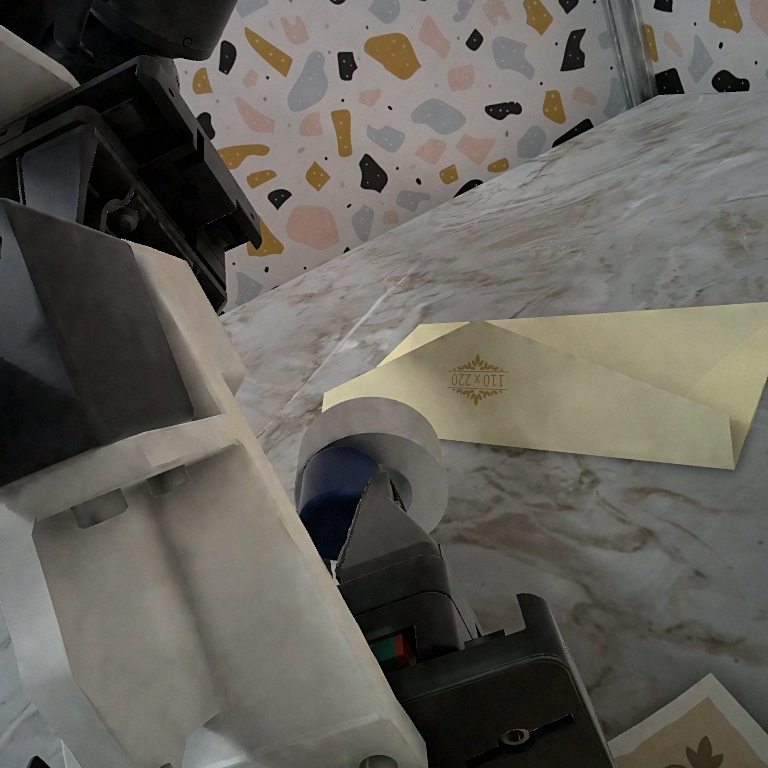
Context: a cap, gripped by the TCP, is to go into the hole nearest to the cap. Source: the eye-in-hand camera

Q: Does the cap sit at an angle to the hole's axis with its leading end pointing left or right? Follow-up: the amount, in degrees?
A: 0.6° right
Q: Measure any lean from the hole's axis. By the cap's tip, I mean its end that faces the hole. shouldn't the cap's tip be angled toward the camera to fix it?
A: yes
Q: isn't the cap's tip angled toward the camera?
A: no
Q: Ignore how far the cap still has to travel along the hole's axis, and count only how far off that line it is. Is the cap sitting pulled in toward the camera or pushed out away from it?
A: Pulled in toward the camera, 8.3 mm.
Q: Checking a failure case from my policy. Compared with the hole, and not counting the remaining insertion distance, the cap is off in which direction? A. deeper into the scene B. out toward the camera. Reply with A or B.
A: B
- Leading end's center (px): (343, 479)
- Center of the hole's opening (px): (372, 497)
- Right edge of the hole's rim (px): (412, 496)
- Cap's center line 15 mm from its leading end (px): (341, 507)
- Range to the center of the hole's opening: 21.1 cm
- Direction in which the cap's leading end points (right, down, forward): [-0.04, -0.44, 0.90]
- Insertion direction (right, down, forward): [-0.05, -0.46, 0.88]
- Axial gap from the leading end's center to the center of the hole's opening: 0.9 mm
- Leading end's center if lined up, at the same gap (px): (372, 499)
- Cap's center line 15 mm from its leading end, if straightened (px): (342, 508)
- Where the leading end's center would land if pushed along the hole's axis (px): (343, 477)
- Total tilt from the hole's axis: 1.6°
